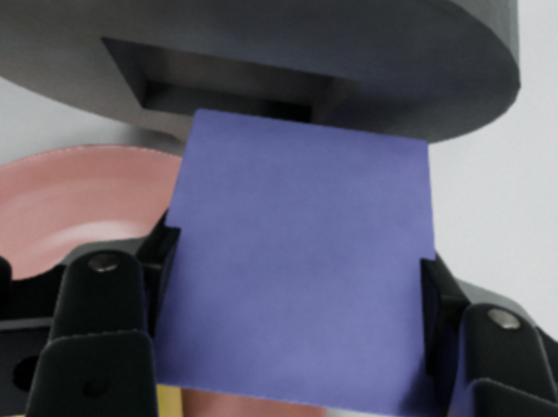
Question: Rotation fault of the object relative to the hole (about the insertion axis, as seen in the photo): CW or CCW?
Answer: CCW
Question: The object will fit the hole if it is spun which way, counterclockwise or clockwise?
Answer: clockwise
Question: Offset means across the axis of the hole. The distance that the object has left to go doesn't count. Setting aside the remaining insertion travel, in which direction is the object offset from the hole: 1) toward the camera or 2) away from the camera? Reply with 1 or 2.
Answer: 2
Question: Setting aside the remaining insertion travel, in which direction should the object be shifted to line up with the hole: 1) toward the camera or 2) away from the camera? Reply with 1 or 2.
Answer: 1
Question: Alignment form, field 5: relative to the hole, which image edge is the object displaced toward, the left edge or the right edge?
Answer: Right edge
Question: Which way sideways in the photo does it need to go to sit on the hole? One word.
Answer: left
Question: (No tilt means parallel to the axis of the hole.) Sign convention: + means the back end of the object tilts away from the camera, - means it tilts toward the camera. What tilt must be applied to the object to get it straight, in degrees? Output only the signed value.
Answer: +16.8
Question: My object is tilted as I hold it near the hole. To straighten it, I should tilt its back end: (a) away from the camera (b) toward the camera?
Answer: a
